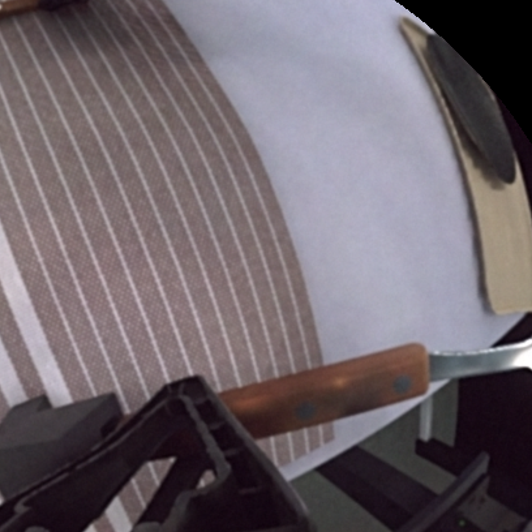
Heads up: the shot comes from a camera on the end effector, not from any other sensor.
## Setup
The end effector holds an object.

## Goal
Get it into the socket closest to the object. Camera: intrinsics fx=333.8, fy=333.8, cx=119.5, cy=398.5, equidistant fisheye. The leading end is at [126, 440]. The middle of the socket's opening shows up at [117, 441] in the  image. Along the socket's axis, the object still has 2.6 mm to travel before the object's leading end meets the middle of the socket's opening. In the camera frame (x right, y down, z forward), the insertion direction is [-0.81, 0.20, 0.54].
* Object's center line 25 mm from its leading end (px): [194, 426]
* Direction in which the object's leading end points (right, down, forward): [-0.81, 0.22, 0.54]
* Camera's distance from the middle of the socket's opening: 11.3 cm
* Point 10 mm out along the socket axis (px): [142, 437]
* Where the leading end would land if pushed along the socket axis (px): [120, 441]
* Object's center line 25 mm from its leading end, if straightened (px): [194, 428]

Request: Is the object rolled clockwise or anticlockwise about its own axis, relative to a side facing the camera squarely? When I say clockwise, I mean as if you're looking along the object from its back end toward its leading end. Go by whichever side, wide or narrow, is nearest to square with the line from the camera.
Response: Anticlockwise

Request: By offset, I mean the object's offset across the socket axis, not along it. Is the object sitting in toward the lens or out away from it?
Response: out

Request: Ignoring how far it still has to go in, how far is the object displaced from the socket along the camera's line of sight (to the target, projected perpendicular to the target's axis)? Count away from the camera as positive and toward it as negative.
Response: +1.7 mm

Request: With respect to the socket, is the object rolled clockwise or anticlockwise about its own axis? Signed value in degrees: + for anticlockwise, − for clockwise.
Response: 12

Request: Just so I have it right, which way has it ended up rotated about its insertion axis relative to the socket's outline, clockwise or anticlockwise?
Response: Anticlockwise

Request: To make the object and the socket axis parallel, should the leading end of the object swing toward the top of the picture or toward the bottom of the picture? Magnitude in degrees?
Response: 1 deg up
